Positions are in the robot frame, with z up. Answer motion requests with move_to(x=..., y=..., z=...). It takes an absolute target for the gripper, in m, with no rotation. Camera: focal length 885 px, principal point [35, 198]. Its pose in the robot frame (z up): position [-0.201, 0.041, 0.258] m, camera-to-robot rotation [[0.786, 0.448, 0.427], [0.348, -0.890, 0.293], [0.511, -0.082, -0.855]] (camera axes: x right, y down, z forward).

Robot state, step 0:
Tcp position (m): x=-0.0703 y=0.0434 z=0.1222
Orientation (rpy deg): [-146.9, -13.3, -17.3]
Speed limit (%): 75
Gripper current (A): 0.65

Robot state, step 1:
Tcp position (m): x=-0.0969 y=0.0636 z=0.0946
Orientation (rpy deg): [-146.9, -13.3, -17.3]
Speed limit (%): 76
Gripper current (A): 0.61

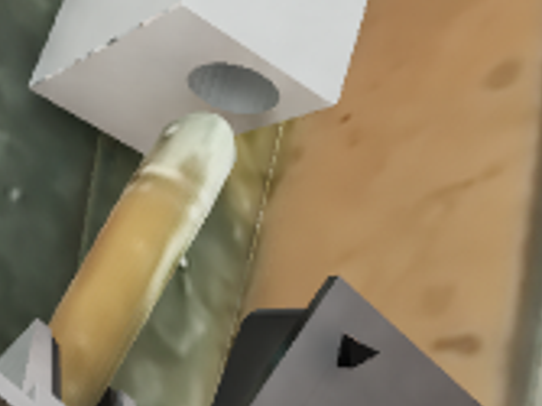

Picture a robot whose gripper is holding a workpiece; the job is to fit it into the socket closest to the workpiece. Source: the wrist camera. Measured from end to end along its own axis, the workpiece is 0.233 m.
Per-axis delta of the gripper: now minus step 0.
x=-0.0266 y=0.0202 z=-0.0276

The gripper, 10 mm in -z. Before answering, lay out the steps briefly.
Now at x=-0.0969 y=0.0636 z=0.0946
Move by x=0.0000 y=0.0000 z=-0.0100
x: -0.0969 + 0.0000 = -0.0969
y: 0.0636 + 0.0000 = 0.0636
z: 0.0946 - 0.0100 = 0.0846
=> move_to(x=-0.0969, y=0.0636, z=0.0846)

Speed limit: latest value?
76%
